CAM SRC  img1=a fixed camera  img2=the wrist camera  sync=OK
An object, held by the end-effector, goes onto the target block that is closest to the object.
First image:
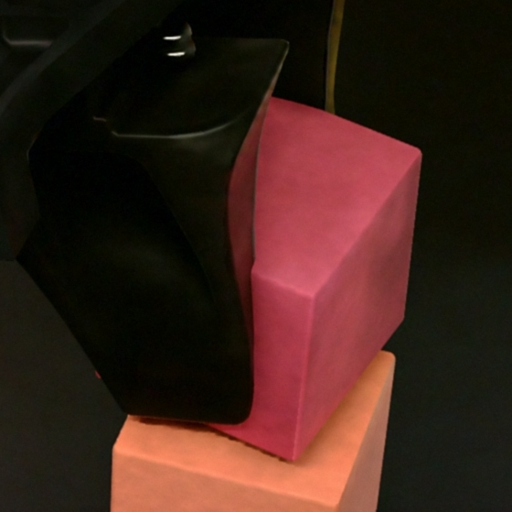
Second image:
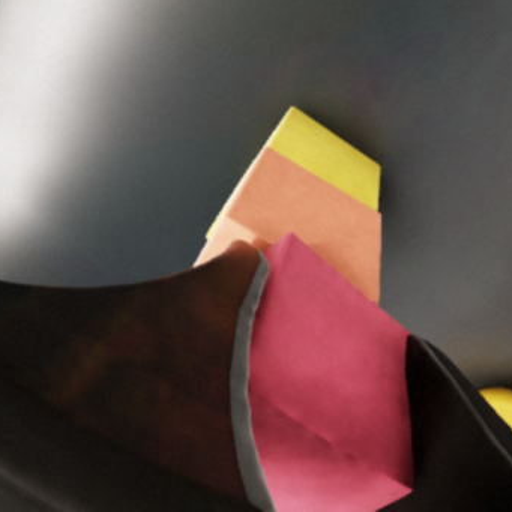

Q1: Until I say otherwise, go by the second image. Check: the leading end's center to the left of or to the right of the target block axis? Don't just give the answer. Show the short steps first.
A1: Leading end at [300, 332], target block at [262, 316]
Gap along the axis ≈ 2.5 mm
Pushed straight on, it lands at [301, 324]
Its miss has a component of 40.1 px to the right
Scale that way ≈ 4.86 px/mm
Offset = 40.1 / 4.86 = 8.3 mm
Final answer: Right
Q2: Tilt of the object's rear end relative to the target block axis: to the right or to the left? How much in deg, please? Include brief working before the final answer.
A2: Leading end at [300, 332]
30 mm back along its center line: [269, 456]
If it were straight, that would be at [270, 457]
The difference has a component of 1.1 px to the left
At about 6.36 px/mm, that's 1.1 / 6.36 = 0.2 mm
Its rear end leans asin(0.2 / 30) = 0° that way
Final answer: 0°
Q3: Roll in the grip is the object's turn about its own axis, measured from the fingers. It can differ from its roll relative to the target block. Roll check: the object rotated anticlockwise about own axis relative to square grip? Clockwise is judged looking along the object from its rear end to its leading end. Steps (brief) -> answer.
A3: Across its leading end, its midline runs from [231, 277] to [361, 378]
Square in the fingers, that would run from [221, 288] to [373, 370]
So it's rolled about 12° clockwise
Final answer: No
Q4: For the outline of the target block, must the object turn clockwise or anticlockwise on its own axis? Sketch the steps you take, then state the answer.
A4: Across its leading end, its midline runs from [231, 277] to [361, 378]
Matched to the target block, that would run from [221, 289] to [373, 369]
So it's rolled about 13° clockwise
Final answer: Anticlockwise
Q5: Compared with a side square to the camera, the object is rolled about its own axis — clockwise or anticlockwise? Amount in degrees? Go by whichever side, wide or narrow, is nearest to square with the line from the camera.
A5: Clockwise, 33°
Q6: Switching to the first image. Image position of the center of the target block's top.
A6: [257, 398]
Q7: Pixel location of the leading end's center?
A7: [251, 348]
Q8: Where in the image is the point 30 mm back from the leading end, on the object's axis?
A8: [261, 202]
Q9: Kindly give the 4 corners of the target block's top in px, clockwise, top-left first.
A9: [180, 297], [398, 350], [339, 507], [109, 449]
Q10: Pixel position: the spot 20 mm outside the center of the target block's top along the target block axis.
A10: [265, 302]
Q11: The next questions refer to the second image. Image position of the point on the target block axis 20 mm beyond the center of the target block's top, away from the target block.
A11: [238, 389]
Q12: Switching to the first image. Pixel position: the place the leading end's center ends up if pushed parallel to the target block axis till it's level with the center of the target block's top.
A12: [250, 360]
